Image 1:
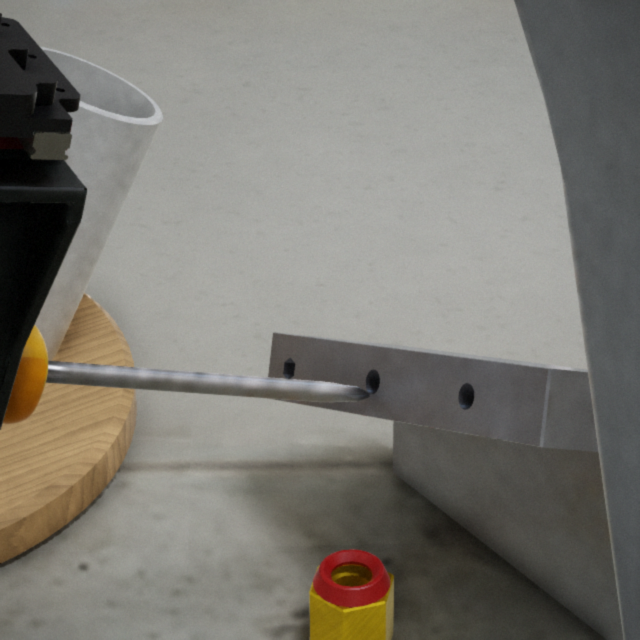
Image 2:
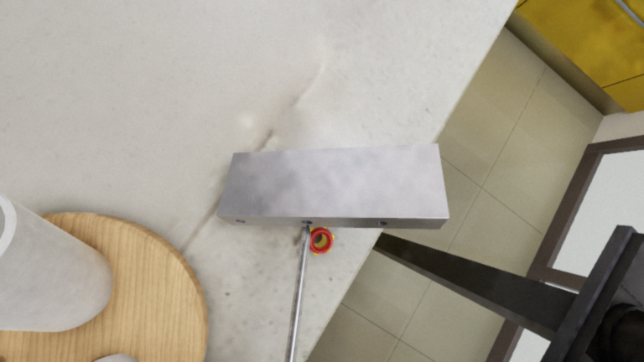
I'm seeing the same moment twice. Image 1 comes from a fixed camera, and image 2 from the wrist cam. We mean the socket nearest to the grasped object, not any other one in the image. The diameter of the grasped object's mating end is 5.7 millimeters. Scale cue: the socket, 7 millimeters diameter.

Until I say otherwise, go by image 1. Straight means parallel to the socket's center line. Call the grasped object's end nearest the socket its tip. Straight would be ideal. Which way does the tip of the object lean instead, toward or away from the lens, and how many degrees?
Toward the lens, 2°
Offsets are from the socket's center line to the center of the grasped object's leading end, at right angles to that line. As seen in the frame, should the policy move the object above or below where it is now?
Above
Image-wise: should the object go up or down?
Up
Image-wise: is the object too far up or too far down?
Too far down
